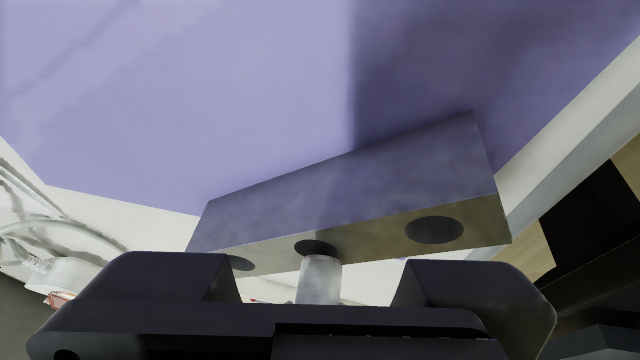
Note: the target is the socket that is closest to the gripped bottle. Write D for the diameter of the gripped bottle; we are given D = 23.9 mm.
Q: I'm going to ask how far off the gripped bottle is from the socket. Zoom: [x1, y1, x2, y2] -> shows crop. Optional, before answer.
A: [260, 230, 360, 330]
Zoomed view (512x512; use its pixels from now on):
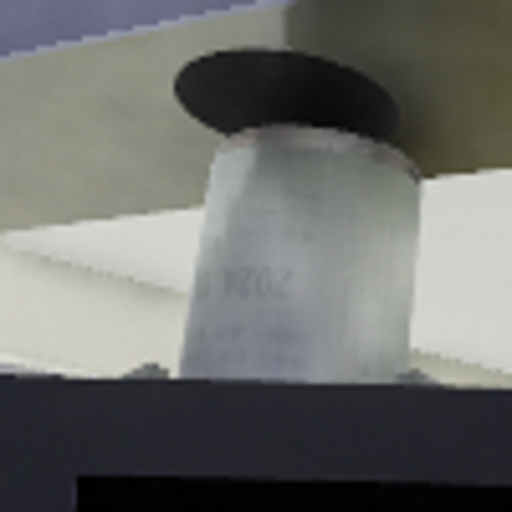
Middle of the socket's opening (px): (285, 104)
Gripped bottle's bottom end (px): (320, 156)
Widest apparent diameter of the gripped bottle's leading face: 205 px
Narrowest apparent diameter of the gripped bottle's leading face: 63 px
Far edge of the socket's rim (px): (279, 151)
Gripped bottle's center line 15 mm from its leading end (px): (302, 293)
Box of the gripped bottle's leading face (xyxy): [219, 120, 422, 189]
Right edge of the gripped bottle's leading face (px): (422, 171)
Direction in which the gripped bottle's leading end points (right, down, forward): [0.13, -0.83, 0.54]
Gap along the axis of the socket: 1.8 mm
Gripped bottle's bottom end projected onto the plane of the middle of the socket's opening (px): (322, 141)
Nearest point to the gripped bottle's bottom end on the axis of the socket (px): (283, 119)
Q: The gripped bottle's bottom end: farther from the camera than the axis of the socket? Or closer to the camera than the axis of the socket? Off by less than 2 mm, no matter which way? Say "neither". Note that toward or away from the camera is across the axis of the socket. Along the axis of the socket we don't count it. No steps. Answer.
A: Farther
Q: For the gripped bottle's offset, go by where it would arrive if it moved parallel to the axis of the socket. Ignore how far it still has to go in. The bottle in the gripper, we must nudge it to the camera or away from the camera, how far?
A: To the camera, 8.1 mm.
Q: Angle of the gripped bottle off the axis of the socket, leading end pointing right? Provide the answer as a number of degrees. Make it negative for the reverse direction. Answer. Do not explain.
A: -1
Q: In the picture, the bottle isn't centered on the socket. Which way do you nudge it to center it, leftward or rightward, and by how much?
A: Leftward, 4.7 mm
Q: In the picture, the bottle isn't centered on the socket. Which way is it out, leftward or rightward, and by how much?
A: Rightward, 4.7 mm
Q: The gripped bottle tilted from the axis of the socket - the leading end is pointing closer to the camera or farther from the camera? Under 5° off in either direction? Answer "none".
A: Closer
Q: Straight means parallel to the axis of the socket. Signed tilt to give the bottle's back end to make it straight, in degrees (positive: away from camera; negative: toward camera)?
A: -6°
